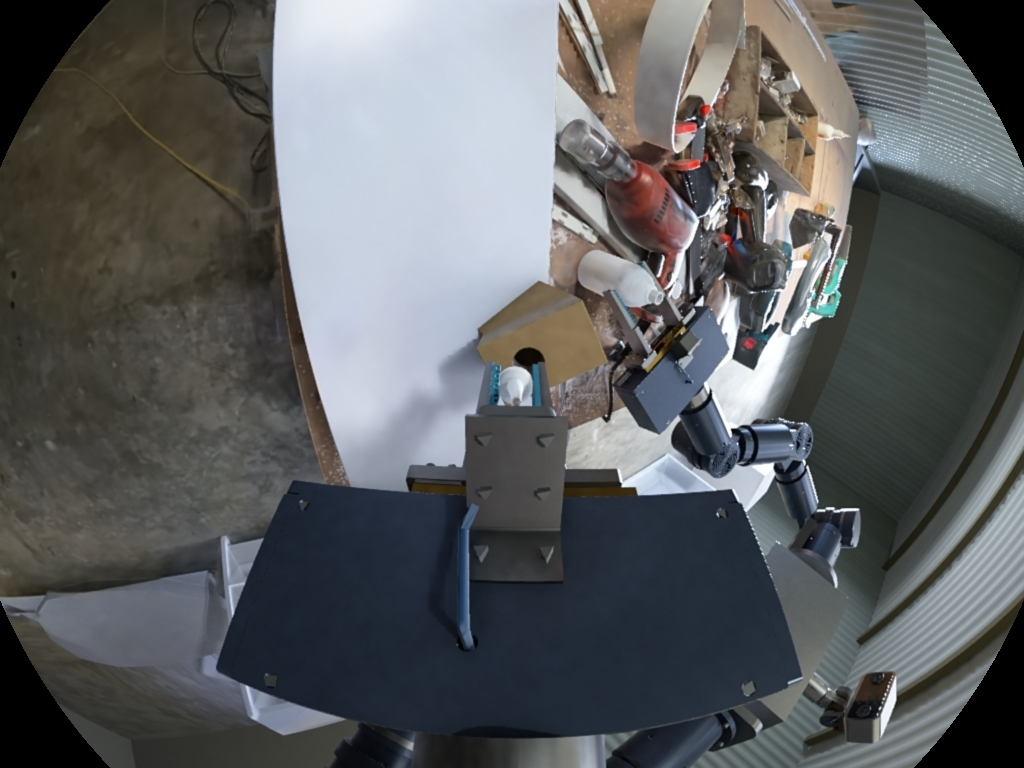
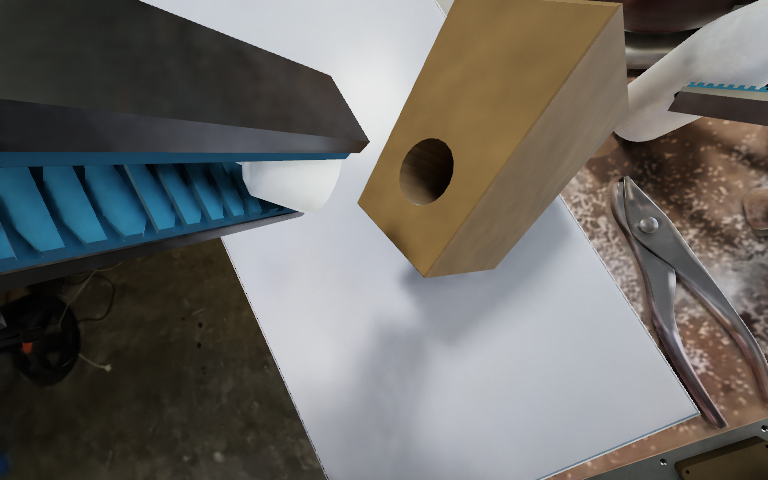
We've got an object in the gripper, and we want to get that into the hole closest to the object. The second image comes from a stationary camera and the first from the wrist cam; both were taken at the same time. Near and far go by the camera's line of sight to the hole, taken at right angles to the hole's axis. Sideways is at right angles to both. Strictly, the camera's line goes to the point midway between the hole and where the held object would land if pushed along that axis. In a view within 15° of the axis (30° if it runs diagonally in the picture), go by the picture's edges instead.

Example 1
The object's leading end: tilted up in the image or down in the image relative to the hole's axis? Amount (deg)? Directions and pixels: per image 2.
8.5 degrees down

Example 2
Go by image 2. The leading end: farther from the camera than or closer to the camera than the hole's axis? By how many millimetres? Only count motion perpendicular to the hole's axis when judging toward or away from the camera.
3.2 mm farther

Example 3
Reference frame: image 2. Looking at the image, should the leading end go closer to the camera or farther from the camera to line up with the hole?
Closer

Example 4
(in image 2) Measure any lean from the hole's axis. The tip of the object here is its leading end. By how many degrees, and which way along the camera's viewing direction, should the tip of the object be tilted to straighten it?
8.1° away from the camera

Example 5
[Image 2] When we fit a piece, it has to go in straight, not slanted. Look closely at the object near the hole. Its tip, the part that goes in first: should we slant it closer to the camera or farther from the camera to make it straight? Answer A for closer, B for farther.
B
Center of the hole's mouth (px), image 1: (528, 363)
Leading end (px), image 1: (514, 383)
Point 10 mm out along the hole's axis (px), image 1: (529, 367)
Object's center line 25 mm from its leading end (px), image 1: (515, 388)
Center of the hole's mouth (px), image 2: (424, 172)
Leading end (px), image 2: (320, 175)
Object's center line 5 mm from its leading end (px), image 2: (300, 167)
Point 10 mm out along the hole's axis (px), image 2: (403, 164)
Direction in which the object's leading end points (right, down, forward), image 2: [0.74, 0.22, 0.63]
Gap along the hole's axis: 33.1 mm
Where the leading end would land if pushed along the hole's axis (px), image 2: (408, 196)
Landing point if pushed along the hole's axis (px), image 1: (515, 368)

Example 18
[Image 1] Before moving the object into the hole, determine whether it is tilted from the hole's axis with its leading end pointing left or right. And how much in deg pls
0.9 degrees left
